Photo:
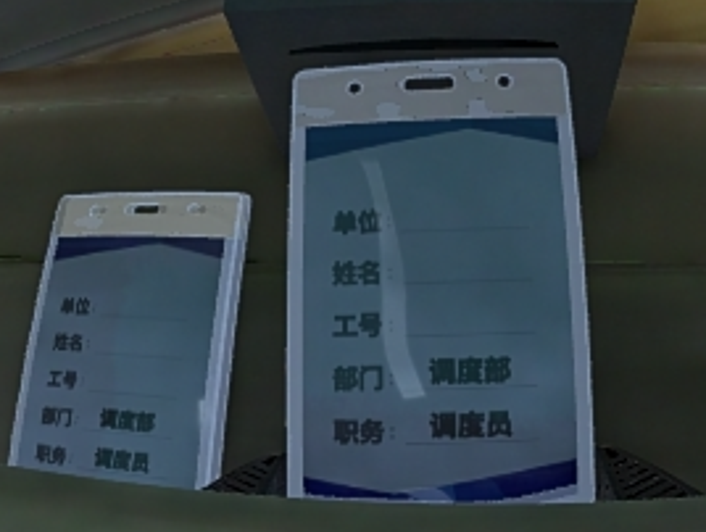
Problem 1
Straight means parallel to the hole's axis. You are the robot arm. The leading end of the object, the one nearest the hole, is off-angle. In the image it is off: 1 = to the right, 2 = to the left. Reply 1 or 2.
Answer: 2
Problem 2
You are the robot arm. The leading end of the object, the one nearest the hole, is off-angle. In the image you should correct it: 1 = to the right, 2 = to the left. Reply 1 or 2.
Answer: 1
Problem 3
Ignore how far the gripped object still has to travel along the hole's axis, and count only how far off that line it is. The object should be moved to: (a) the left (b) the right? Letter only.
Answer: a
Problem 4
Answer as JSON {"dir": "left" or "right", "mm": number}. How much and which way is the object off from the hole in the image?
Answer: {"dir": "right", "mm": 2.0}
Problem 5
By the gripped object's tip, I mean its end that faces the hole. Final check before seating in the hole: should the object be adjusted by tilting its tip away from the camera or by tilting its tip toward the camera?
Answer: It should be adjusted by tilting its tip 11° away from the camera.
